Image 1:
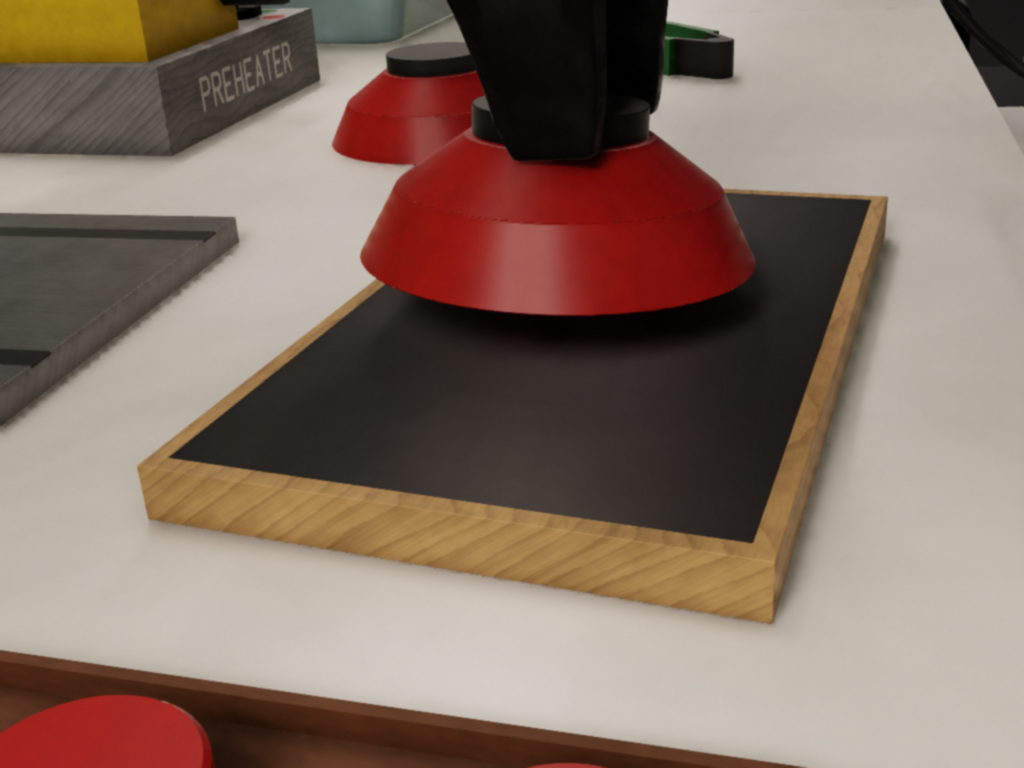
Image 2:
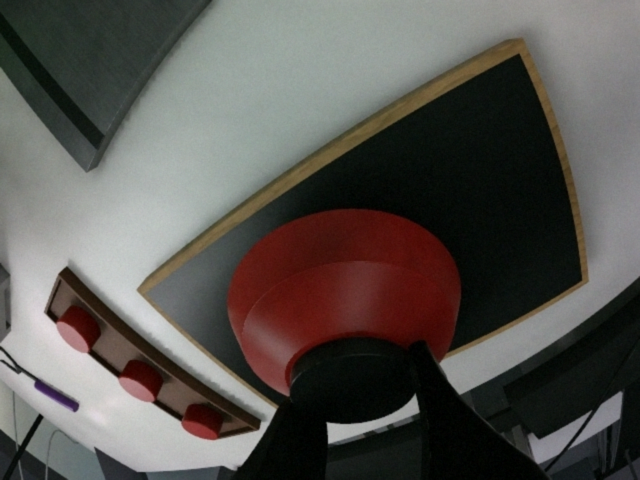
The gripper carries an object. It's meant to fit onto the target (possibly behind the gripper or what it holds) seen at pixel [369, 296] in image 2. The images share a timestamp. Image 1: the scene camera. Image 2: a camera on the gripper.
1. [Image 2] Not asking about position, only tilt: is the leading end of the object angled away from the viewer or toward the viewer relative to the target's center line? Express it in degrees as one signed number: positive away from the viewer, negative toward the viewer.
0

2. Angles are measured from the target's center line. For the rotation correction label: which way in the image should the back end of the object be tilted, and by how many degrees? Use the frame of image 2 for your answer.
Left, 5°

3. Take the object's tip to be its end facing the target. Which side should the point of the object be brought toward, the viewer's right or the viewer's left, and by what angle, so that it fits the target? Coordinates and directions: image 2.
The viewer's right, 5°

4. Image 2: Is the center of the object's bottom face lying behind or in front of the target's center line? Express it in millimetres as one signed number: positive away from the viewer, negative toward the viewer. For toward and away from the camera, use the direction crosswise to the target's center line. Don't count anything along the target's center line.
-1.5

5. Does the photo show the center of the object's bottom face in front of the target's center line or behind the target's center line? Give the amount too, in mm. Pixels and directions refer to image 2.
1.5 mm in front
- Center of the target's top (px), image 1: (592,302)
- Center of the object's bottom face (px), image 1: (556,252)
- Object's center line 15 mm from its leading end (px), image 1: (558,198)
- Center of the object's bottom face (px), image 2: (346,319)
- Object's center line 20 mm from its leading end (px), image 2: (350,353)
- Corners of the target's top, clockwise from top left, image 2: (134,290), (522,35), (589,282), (281,413)
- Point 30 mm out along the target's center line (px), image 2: (373,342)
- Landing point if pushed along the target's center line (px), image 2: (347,294)
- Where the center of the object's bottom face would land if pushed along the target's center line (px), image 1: (559,311)

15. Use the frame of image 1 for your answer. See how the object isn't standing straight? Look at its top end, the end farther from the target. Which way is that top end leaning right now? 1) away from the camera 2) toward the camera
1

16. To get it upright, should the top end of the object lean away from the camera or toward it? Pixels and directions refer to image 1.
toward

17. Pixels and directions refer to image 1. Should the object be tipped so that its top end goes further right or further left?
left

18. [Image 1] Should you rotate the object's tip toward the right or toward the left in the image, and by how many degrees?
Toward the right, 4°
